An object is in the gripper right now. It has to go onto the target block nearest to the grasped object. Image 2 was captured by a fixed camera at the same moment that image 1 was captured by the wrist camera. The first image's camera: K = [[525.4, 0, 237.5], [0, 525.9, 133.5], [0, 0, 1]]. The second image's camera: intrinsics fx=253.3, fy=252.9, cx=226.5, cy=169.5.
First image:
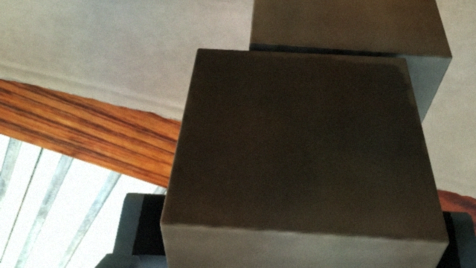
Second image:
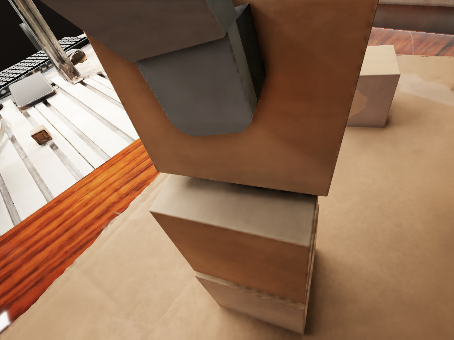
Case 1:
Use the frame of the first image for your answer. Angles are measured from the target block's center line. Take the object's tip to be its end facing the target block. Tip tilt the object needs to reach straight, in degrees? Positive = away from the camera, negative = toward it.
-4°
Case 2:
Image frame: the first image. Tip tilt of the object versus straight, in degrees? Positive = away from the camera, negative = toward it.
+4°
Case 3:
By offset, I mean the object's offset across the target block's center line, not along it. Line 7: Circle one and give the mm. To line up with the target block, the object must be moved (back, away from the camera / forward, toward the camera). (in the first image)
Back, away from the camera, 3.1 mm
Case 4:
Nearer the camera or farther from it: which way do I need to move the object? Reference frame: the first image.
Farther from it.
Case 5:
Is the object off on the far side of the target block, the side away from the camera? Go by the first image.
No
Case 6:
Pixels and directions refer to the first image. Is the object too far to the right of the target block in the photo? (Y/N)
N
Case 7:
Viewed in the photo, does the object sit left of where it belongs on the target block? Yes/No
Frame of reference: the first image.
Yes
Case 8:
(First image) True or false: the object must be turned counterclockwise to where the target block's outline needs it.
False
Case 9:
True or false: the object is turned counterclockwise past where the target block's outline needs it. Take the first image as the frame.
True
